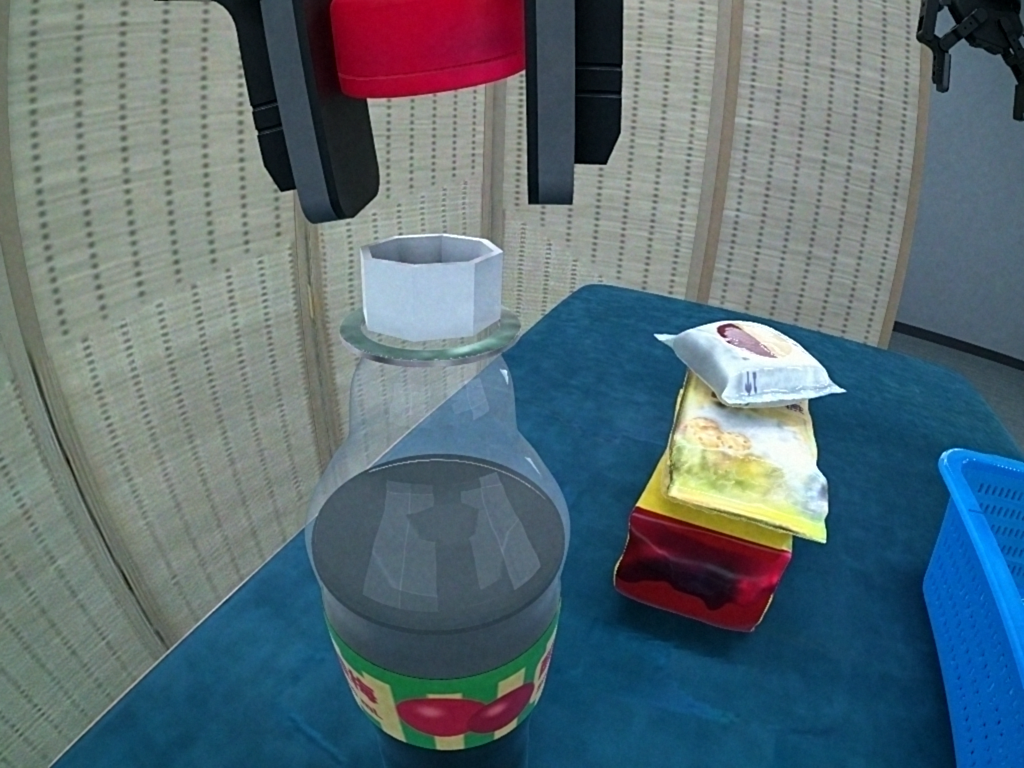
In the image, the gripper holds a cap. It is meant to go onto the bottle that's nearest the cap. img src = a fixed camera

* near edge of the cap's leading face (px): [441, 93]
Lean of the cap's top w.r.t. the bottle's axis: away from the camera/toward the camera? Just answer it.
toward
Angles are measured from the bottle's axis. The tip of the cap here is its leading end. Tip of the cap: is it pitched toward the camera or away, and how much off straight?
Away, 18.6°
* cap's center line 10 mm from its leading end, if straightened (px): [438, 13]
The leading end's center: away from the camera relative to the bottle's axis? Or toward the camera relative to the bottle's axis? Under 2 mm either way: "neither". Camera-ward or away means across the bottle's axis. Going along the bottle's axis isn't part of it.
neither
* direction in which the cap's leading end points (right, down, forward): [0.07, 0.68, 0.73]
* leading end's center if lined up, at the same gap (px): [432, 70]
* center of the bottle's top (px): [429, 248]
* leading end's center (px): [435, 70]
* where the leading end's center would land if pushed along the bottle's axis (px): [432, 248]
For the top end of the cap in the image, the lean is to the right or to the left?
left
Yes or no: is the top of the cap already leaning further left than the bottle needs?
yes
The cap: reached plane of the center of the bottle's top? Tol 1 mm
no
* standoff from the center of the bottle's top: 30.5 mm
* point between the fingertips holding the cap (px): [440, 159]
